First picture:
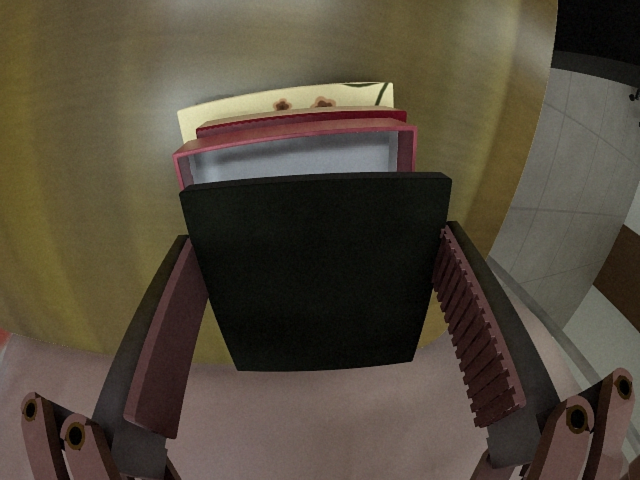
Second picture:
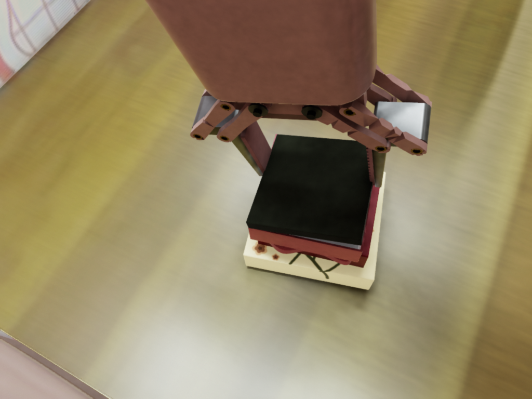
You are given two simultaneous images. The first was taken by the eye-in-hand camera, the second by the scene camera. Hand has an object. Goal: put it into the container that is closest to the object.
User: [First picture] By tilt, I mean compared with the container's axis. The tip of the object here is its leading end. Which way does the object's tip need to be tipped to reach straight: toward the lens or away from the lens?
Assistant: Toward the lens, by 5.7°.
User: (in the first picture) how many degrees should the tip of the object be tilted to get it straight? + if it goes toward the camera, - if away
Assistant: +5.7°
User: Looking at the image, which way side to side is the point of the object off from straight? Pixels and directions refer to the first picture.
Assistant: Right
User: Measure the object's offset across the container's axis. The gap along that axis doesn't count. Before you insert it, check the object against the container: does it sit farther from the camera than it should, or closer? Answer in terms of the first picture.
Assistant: Farther
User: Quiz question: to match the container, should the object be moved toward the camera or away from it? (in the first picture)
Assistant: Toward it
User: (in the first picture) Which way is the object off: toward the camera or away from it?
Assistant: Away from the camera, 7.8 mm.
